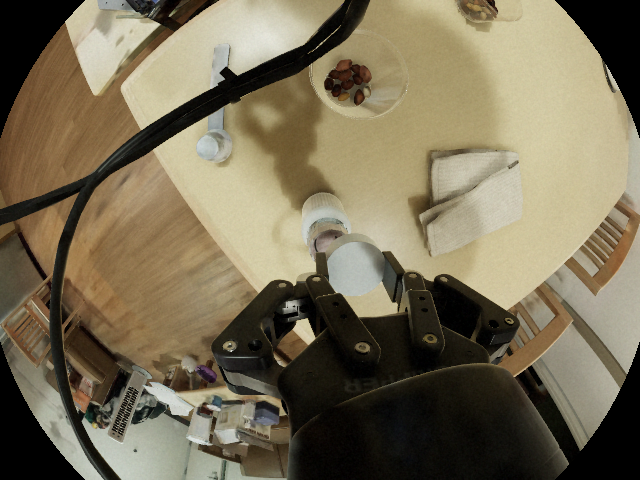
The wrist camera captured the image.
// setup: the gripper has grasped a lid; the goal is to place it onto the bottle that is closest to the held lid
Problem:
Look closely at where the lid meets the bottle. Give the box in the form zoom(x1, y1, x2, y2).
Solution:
zoom(280, 190, 420, 330)
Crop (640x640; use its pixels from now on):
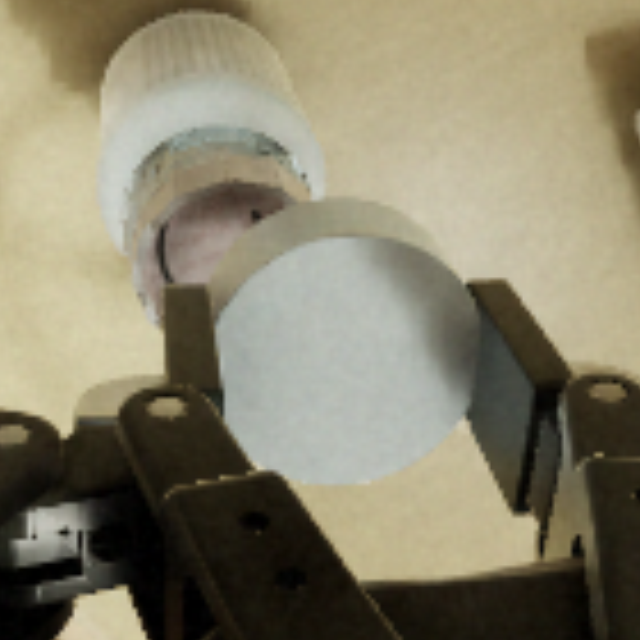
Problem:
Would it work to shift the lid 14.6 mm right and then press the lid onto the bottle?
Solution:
Not yet. That move goes the wrong way. Tilt the lid's back end 7 deg away from the camera, pivoting on its leading end. Shift the lid 14.6 mm left. Then push it straight on.
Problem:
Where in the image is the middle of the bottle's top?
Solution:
(233, 271)
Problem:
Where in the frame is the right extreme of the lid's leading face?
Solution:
(458, 286)
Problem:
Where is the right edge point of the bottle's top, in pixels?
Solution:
(331, 244)
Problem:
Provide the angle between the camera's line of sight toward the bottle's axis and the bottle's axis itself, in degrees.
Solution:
30 deg
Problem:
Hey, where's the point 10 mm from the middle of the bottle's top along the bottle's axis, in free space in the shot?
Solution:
(238, 298)
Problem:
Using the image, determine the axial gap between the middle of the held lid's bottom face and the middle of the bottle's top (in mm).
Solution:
26.0 mm
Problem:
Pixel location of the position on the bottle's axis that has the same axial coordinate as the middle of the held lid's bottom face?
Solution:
(248, 347)
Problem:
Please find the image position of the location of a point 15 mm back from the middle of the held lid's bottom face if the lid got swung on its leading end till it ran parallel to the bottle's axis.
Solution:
(349, 372)
